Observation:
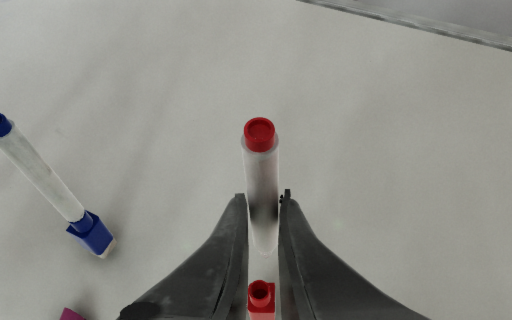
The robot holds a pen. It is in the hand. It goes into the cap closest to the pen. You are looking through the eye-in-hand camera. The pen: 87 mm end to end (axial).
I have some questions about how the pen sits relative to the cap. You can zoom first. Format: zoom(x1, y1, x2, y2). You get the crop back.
zoom(210, 210, 320, 320)
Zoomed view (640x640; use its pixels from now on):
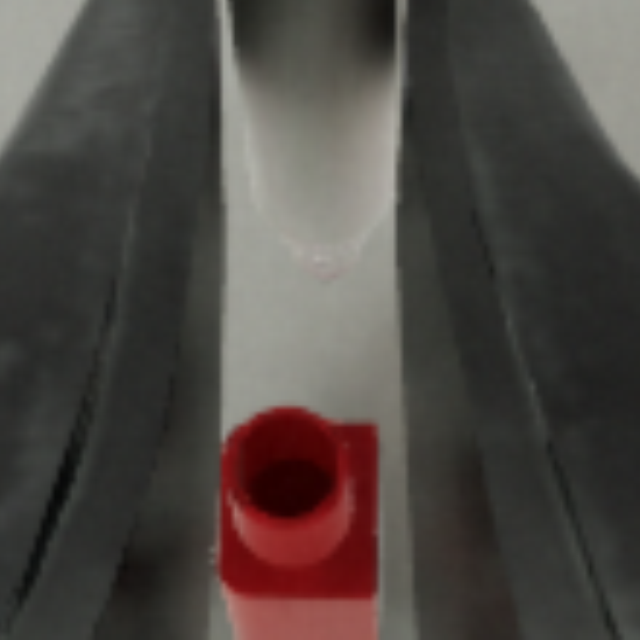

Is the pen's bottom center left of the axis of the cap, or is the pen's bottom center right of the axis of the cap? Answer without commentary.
right

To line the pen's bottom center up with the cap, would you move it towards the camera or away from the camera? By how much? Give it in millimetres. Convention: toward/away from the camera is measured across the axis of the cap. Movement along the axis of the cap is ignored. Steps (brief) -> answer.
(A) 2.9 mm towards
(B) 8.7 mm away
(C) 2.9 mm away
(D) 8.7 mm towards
Bottom at [327, 264], cap at [286, 466]
Gap along the axis ≈ 16.0 mm
Pushed straight in, it lands at [333, 342]
Its miss has a component of 117.2 px away from the camera
Scale that way ≈ 13.43 px/mm
Offset = 117.2 / 13.43 = 8.7 mm
So: D

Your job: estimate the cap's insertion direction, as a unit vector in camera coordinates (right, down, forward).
[0.05, 0.54, 0.84]

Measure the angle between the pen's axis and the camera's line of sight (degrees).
20 degrees

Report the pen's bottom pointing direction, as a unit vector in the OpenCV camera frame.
[0.04, 0.53, 0.85]

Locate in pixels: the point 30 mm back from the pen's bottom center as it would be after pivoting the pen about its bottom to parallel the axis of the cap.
[312, 80]

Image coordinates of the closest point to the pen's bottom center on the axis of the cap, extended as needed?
[276, 394]
